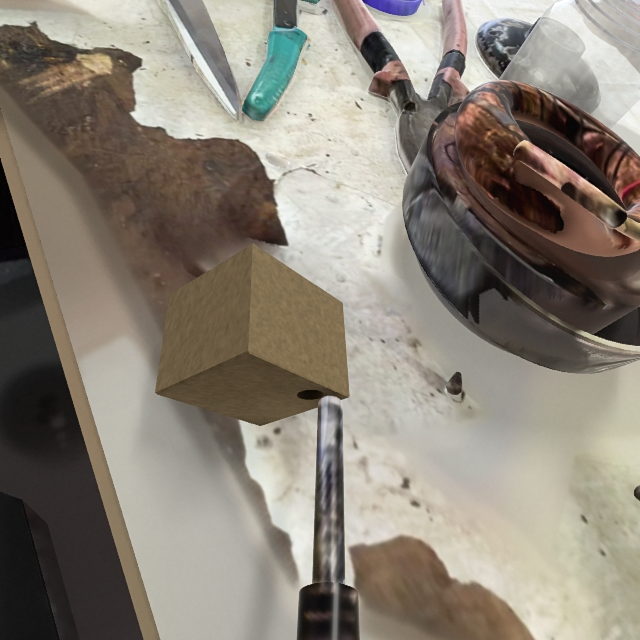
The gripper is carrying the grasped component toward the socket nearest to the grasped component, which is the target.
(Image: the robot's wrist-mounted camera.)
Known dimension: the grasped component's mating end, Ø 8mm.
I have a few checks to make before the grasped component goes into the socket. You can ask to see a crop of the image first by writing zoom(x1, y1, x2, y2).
zoom(260, 370, 410, 520)
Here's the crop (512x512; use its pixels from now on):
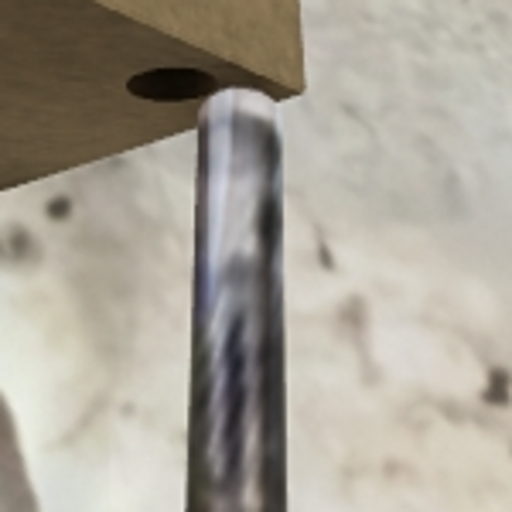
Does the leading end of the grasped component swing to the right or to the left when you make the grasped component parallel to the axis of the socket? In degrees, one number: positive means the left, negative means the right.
+3
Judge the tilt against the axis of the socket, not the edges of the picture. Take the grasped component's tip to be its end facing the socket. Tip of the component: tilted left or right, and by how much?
Right by 3°
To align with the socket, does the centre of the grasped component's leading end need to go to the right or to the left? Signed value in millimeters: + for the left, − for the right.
+6.4
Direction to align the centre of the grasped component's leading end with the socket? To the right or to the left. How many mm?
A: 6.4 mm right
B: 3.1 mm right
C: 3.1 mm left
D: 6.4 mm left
D
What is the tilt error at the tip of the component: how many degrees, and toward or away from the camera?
18° away from the camera
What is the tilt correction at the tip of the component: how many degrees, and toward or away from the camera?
18° toward the camera
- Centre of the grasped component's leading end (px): (240, 108)
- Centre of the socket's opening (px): (172, 84)
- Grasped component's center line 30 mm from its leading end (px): (237, 398)
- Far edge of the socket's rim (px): (173, 101)
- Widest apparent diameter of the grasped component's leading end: 83 px
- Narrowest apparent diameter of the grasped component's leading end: 53 px
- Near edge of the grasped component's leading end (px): (240, 81)
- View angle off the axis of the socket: 68°
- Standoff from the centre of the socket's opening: 2.1 mm
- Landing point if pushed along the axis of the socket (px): (239, 88)
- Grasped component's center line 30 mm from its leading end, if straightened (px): (257, 439)
